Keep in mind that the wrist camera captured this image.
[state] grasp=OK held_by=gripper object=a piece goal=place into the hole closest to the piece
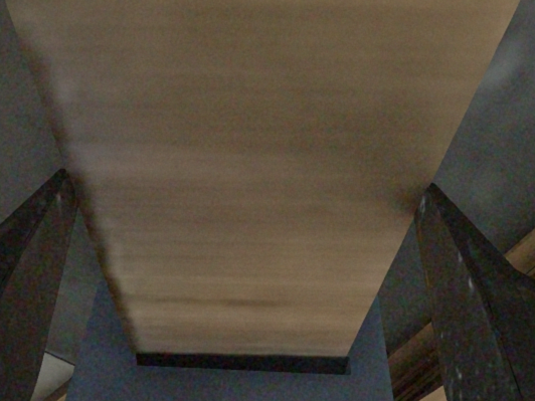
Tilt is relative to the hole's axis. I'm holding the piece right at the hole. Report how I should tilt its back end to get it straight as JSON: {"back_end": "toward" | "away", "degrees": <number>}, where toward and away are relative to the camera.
{"back_end": "away", "degrees": 15}
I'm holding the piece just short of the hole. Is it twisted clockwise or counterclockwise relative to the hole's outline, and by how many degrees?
Counterclockwise, 2 degrees.
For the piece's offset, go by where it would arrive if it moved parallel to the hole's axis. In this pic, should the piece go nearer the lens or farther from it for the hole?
Farther
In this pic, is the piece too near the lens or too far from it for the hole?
Too near
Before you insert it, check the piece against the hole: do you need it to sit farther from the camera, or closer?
Farther
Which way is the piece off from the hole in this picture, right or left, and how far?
Left, 1 mm
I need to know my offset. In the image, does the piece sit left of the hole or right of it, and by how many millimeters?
Left of it, 1 mm
